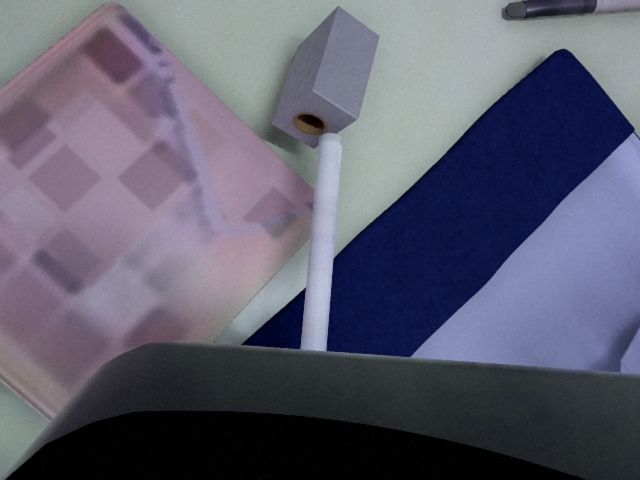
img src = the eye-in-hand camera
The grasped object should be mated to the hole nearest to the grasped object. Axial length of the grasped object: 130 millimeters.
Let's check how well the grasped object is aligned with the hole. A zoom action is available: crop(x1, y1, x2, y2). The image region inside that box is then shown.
crop(280, 90, 410, 220)
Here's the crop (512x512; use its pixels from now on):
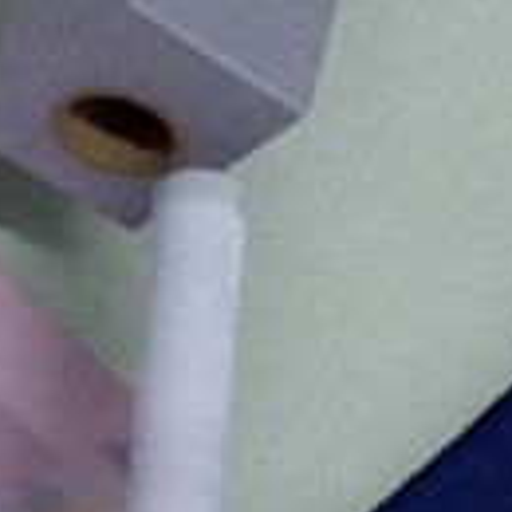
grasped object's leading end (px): [201, 181]
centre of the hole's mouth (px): [117, 133]
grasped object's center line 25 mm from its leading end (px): [176, 481]
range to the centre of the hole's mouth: 18.0 cm
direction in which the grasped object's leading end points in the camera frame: [0.08, -0.96, 0.25]
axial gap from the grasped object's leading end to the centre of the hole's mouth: 3 mm
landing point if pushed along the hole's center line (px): [209, 153]
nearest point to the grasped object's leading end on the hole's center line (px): [108, 161]
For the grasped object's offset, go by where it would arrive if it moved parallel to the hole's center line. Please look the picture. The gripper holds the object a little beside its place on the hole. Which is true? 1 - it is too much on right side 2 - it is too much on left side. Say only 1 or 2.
1
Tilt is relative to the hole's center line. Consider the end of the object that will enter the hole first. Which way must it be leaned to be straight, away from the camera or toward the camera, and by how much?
Away from the camera, 9°
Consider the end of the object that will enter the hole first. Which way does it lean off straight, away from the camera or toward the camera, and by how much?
Toward the camera, 9°
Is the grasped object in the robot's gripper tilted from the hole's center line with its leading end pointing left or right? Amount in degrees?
left, 10°
